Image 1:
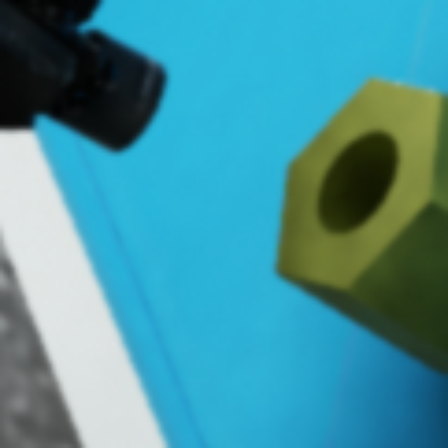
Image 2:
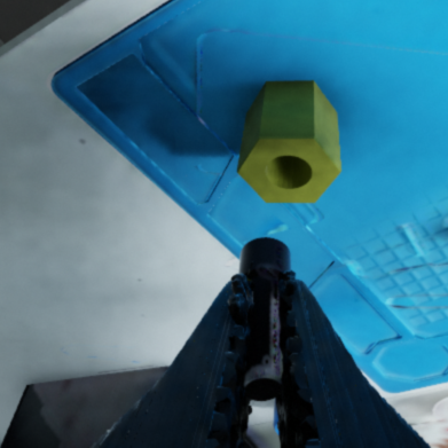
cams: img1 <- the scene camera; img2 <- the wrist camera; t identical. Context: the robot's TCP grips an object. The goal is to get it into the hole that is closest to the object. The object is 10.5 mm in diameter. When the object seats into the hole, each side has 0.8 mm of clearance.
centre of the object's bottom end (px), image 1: [136, 107]
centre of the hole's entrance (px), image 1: [357, 182]
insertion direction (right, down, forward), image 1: [0.69, 0.44, 0.57]
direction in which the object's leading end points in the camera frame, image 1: [0.80, 0.44, 0.42]
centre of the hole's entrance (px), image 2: [288, 172]
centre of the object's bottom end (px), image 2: [265, 256]
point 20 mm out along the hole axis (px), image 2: [285, 237]
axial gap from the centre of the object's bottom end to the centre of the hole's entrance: 27.9 mm
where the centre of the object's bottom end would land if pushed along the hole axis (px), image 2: [273, 161]
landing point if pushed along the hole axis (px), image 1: [327, 224]
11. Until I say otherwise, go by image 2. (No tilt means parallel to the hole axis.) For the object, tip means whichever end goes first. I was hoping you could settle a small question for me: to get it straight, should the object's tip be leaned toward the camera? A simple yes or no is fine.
Yes
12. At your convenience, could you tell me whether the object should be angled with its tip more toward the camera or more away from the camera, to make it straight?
Toward
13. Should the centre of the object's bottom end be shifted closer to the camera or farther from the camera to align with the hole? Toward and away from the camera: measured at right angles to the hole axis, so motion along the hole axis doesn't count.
farther
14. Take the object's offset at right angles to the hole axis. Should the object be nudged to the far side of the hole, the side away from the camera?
Yes
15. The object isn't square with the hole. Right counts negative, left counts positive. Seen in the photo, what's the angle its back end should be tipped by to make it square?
3°
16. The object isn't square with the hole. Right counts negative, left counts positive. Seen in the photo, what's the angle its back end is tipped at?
-3°
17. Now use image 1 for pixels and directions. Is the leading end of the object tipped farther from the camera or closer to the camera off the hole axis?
closer
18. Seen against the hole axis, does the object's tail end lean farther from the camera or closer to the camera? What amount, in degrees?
farther, 10 degrees
